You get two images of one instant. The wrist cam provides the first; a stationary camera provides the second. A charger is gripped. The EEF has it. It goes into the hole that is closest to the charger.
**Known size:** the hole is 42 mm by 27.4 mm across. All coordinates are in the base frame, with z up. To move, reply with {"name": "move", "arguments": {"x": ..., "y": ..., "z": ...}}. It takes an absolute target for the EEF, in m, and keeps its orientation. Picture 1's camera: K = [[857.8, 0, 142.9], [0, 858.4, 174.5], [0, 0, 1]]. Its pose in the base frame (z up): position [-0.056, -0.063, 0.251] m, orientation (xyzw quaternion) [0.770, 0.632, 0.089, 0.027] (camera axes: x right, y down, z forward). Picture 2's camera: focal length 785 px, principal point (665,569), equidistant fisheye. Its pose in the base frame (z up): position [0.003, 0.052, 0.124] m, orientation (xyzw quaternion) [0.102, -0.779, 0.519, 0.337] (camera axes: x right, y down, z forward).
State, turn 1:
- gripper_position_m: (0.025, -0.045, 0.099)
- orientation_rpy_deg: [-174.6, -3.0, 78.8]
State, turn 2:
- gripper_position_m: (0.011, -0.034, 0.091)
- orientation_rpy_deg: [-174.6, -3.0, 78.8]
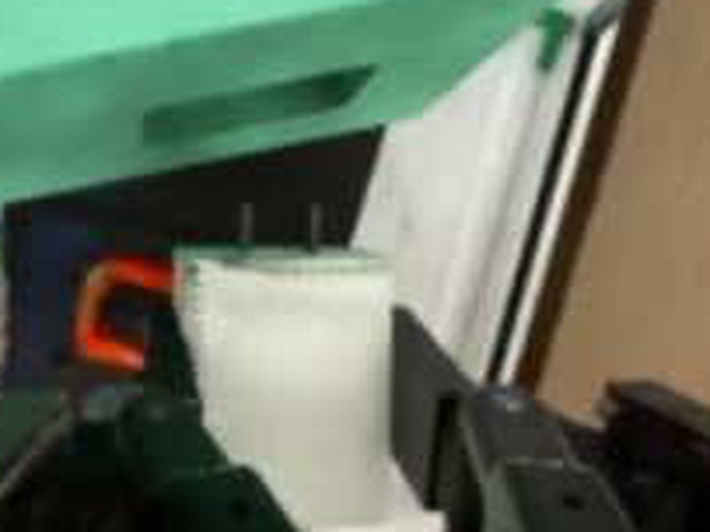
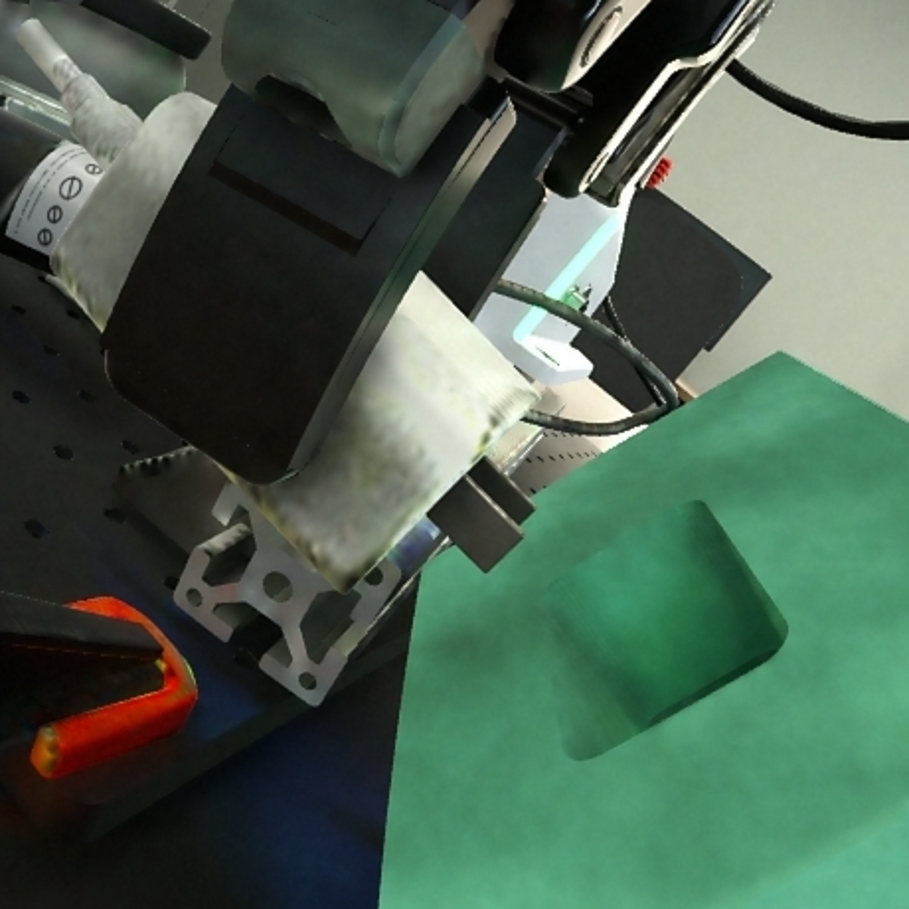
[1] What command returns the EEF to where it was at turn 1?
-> {"name": "move", "arguments": {"x": 0.025, "y": -0.045, "z": 0.099}}
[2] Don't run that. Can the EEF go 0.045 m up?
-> {"name": "move", "arguments": {"x": 0.011, "y": -0.034, "z": 0.136}}
